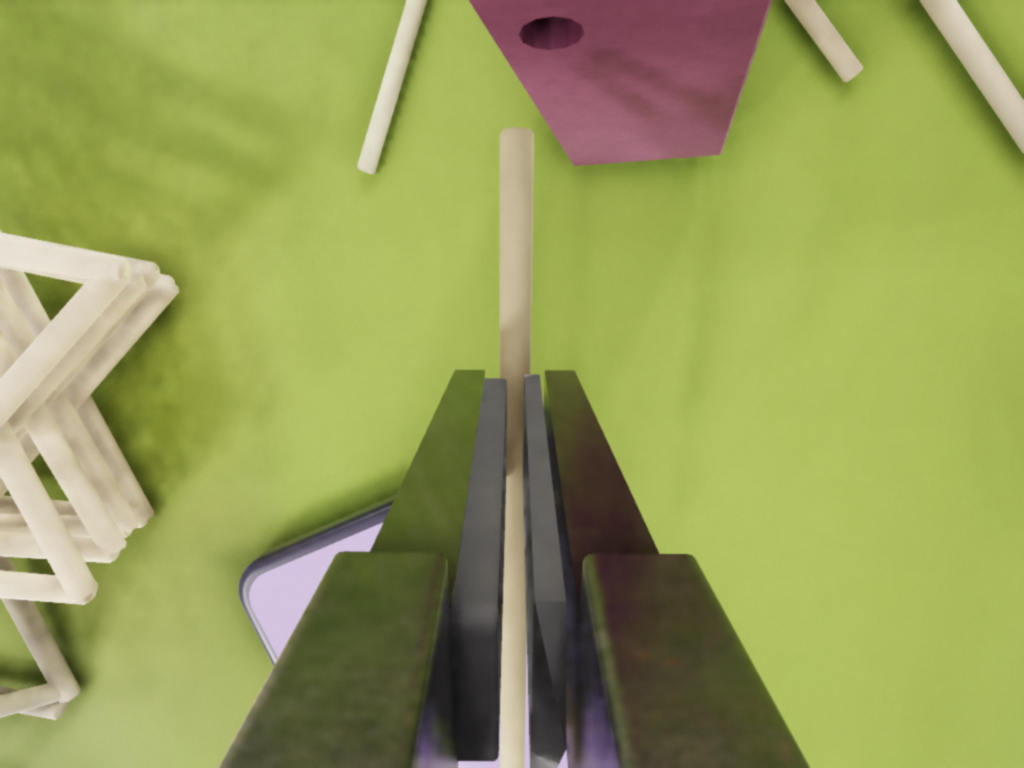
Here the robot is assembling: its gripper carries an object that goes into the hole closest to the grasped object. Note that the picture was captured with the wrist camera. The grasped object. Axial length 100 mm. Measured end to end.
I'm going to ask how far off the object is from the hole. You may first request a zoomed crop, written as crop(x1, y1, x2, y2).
crop(220, 0, 730, 510)
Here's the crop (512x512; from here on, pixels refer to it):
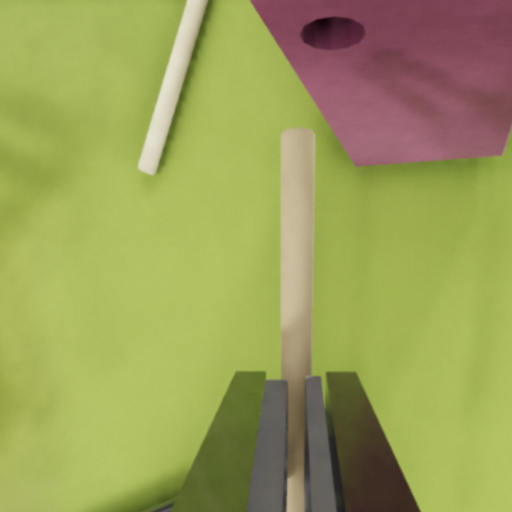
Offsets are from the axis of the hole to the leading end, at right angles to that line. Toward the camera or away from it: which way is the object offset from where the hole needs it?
Toward
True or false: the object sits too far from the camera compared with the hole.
False
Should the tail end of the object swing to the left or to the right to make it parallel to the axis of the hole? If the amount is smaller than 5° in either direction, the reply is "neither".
neither
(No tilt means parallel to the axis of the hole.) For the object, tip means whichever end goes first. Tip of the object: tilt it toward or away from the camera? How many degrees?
Away, 7°
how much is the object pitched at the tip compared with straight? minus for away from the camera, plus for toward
+7°
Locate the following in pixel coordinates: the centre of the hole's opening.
(332,34)
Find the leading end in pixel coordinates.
(298,130)
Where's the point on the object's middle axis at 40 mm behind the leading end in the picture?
(295,439)
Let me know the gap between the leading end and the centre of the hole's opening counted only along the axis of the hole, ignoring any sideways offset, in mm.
11.9 mm
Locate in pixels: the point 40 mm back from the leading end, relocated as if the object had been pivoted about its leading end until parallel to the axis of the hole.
(298,450)
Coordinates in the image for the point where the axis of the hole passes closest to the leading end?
(332,135)
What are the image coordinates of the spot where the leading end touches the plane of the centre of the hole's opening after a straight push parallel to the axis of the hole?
(297,25)
